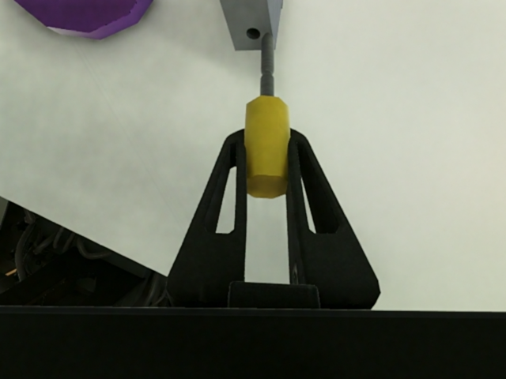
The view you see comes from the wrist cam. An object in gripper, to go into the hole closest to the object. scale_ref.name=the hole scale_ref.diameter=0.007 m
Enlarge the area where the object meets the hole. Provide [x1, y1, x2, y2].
[220, 10, 320, 110]
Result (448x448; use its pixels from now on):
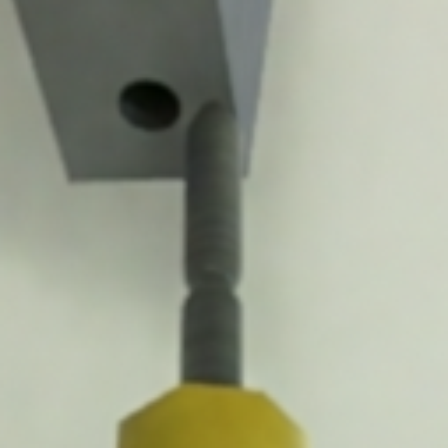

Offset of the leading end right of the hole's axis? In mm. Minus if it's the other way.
+7

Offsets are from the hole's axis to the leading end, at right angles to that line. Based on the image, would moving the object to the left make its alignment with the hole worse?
No

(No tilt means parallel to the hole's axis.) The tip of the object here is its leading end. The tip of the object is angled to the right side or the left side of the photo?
It is angled to the left side.

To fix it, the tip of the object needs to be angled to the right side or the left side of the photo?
It needs to be angled to the right side.

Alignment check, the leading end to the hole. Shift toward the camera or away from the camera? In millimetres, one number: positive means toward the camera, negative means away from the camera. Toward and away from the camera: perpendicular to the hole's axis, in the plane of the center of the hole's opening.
-4

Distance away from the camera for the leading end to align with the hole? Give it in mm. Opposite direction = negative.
+4

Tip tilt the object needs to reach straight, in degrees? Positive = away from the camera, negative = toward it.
-11°

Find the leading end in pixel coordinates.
(213, 113)

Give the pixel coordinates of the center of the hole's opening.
(149, 105)

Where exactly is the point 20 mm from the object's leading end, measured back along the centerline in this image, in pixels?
(212, 243)

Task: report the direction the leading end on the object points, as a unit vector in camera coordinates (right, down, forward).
[0.03, -0.88, 0.48]

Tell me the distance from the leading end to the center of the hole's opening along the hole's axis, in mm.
3

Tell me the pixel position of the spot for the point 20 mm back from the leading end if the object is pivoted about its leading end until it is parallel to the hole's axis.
(190, 267)

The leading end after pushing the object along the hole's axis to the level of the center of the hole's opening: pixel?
(217, 92)

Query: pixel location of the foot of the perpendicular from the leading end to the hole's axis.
(145, 126)
